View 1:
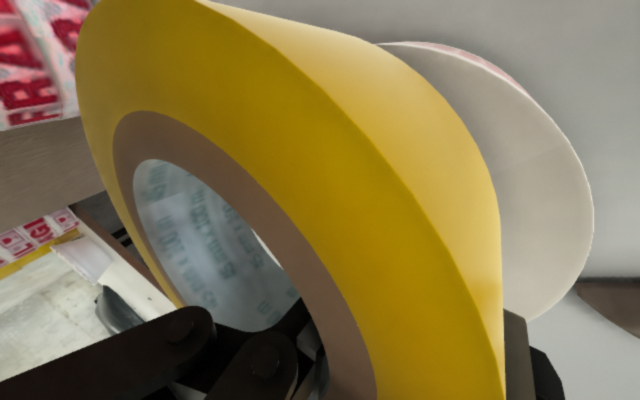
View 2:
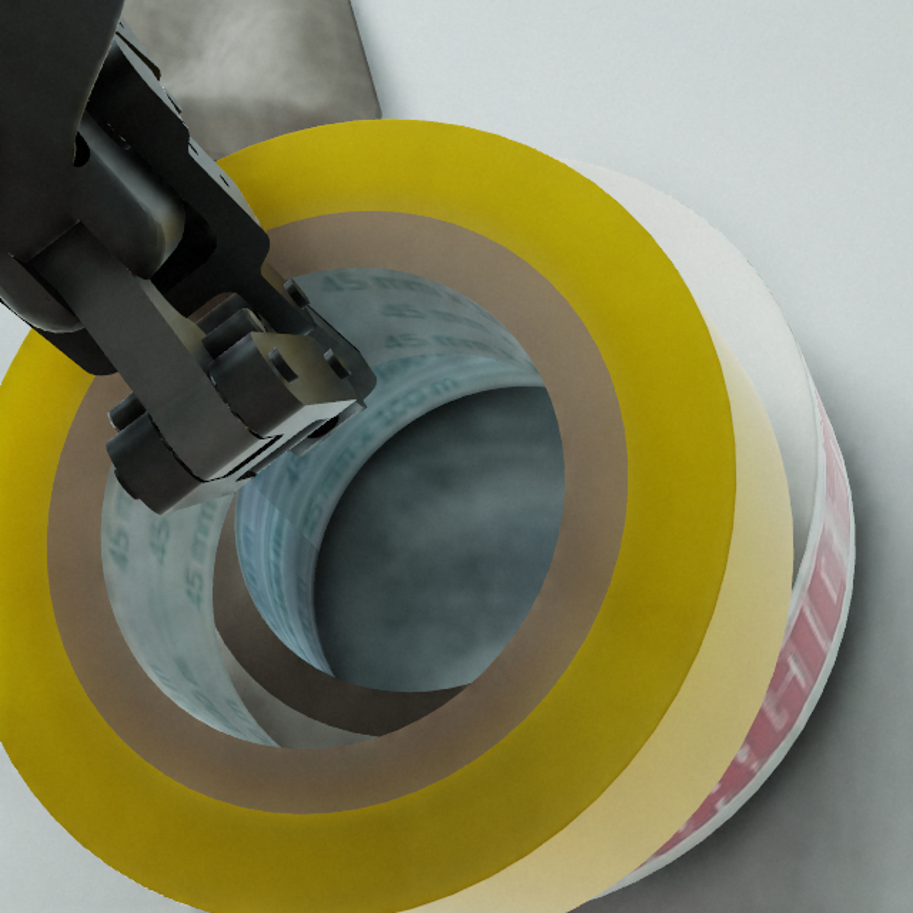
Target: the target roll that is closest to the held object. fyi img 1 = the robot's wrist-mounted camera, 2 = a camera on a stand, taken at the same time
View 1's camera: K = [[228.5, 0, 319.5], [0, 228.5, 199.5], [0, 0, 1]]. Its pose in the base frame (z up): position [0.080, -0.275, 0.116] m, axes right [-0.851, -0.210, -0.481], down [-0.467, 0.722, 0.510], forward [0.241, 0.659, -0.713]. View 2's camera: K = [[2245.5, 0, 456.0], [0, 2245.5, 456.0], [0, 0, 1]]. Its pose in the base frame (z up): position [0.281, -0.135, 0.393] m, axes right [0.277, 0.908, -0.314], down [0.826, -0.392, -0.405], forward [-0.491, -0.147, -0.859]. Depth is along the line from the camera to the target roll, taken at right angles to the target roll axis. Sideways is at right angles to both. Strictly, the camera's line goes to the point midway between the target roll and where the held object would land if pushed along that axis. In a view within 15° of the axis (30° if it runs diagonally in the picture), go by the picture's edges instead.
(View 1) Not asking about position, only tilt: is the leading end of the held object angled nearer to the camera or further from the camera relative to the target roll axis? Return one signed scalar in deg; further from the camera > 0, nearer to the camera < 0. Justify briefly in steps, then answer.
Leading end at [301, 221]
30 mm back along its center line: [244, 266]
If it were straight, that would be at [252, 275]
The difference has a component of 1.6 px nearer to the camera
At about 1.34 px/mm, that's 1.6 / 1.34 = 1.2 mm
Its back end leans asin(1.2 / 30) = 2° that way, so its leading end points further from the camera
Final answer: 2
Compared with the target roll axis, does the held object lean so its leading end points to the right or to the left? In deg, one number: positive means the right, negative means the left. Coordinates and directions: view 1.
7
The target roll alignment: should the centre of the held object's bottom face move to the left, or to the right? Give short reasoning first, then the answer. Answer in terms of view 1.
Leading end at [301, 221], target roll at [359, 231]
Gap along the axis ≈ 15.6 mm
Pushed straight on, it lands at [319, 202]
Its miss has a component of 49.5 px to the left
Scale that way ≈ 2.19 px/mm
Offset = 49.5 / 2.19 = 22.6 mm
Final answer: Right
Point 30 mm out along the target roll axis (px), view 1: [330, 282]
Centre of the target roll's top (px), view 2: [433, 485]
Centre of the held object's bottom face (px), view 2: [418, 566]
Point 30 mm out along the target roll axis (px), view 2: [376, 416]
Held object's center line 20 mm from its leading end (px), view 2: [375, 536]
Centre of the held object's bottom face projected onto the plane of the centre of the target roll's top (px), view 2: [447, 598]
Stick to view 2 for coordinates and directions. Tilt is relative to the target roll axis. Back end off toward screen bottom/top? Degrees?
Toward screen bottom, 7°
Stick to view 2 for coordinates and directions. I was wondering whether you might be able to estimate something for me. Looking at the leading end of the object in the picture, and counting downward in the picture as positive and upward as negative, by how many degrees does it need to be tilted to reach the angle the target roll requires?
+7°
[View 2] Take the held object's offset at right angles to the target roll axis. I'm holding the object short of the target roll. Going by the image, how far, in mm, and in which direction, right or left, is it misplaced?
2.7 mm, right
